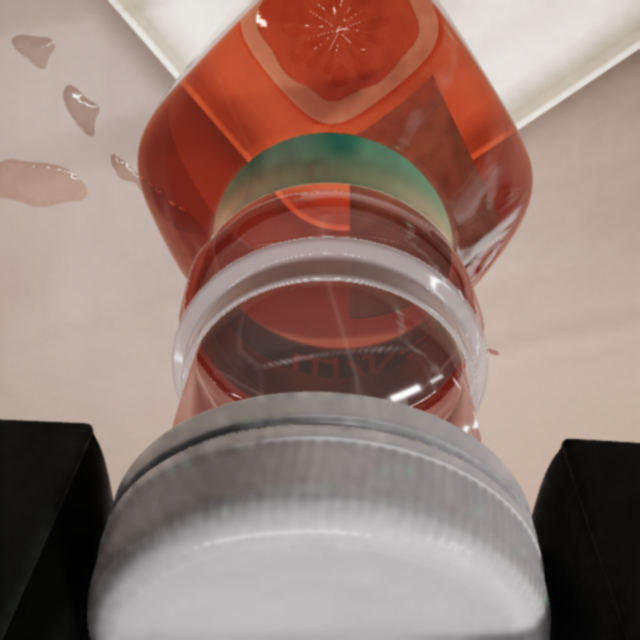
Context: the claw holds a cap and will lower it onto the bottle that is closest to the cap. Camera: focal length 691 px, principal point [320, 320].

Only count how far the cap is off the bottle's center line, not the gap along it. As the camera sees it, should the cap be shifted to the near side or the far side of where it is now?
the far side

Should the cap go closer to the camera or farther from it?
Farther

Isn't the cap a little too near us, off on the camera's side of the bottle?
Yes
